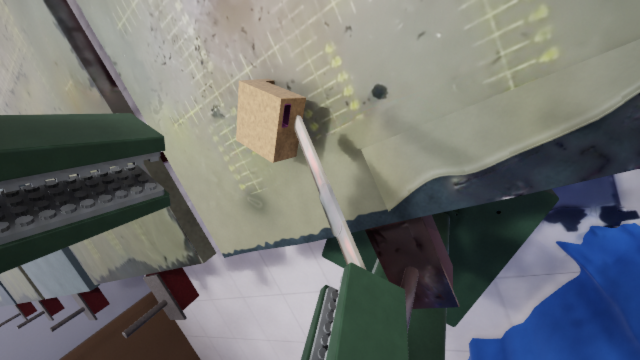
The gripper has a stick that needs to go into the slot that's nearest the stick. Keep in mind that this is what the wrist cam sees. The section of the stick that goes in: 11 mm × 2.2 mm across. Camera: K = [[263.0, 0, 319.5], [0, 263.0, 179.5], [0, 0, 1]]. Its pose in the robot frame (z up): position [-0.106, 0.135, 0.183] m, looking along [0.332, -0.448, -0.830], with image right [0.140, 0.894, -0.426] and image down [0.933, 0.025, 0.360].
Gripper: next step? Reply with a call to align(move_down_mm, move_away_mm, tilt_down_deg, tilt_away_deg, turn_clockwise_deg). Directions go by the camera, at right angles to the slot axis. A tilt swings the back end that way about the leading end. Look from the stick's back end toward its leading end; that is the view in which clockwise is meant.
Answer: align(0.2, 0.2, -28, 16, 9)
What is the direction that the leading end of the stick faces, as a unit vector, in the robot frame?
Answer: [-0.57, -0.55, -0.61]
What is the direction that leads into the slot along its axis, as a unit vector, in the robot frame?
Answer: [-0.35, -0.90, -0.26]
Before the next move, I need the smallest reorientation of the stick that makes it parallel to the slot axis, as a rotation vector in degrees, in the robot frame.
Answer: [-25, 4, 20]
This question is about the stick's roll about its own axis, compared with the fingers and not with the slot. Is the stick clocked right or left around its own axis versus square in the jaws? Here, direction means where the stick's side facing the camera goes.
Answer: left
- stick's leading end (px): (296, 120)
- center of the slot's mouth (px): (286, 115)
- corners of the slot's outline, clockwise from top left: (284, 105), (290, 104), (287, 125), (282, 126)
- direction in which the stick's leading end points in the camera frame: [-0.31, -0.77, 0.56]
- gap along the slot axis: 9.2 mm
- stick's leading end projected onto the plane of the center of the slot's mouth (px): (286, 115)
